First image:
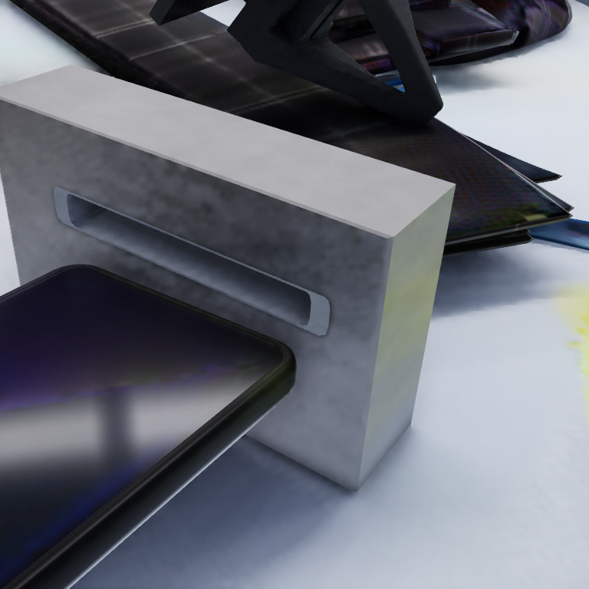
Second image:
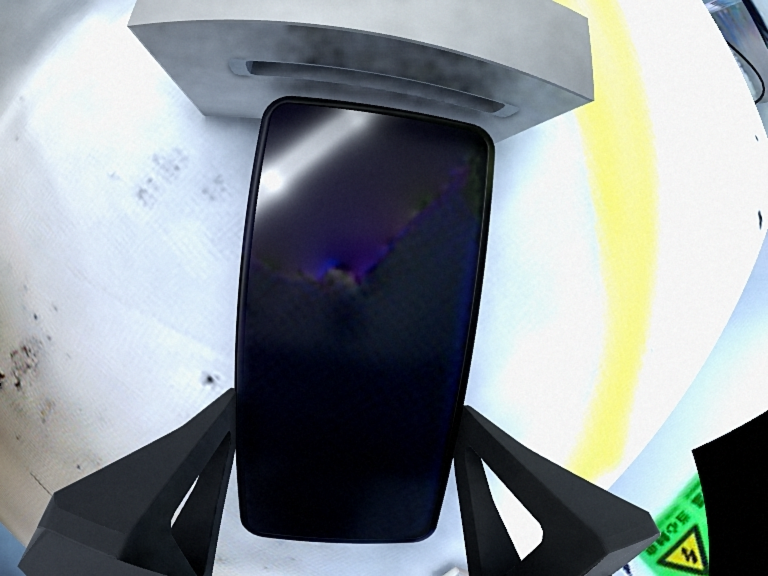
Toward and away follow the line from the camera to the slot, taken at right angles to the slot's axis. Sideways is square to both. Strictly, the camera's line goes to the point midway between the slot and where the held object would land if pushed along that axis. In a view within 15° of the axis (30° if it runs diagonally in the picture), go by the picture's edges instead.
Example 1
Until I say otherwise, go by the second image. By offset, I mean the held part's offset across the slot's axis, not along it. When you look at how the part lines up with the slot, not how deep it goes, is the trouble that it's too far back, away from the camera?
Yes
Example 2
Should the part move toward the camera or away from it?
toward
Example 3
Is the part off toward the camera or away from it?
away
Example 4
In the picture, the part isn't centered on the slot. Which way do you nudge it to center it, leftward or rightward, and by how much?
Leftward, 2.5 mm
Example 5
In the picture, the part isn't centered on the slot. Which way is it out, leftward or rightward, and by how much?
Rightward, 2.5 mm
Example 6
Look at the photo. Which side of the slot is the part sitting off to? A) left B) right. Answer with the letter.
B
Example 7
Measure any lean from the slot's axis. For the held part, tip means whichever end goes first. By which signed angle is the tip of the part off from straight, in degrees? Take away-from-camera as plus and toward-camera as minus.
+2.3°
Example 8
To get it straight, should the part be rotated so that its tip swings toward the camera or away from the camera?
Toward the camera
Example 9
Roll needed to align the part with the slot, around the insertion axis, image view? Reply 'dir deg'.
cw 3.5
